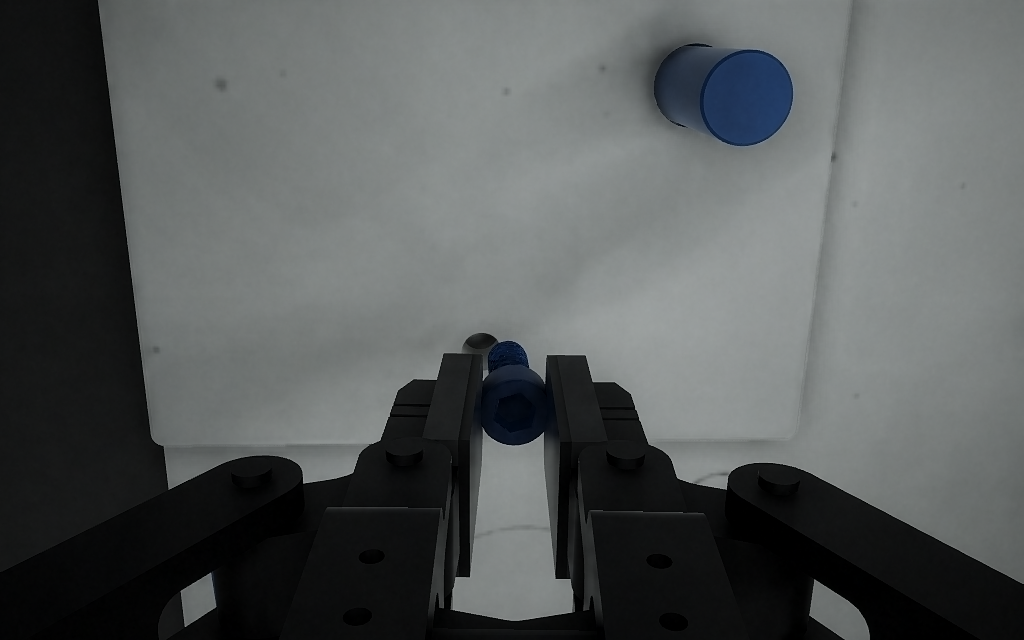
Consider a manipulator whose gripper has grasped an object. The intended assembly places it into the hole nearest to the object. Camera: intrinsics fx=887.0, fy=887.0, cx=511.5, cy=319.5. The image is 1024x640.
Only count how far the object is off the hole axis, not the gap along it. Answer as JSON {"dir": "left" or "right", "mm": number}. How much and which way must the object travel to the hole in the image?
{"dir": "left", "mm": 5.4}
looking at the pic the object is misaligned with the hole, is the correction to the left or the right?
to the left
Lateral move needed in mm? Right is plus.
-5.4 mm
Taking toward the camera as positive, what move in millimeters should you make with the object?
-4.6 mm
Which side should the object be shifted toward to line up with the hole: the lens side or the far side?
the far side
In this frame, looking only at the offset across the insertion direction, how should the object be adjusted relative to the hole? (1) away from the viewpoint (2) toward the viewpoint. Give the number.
1
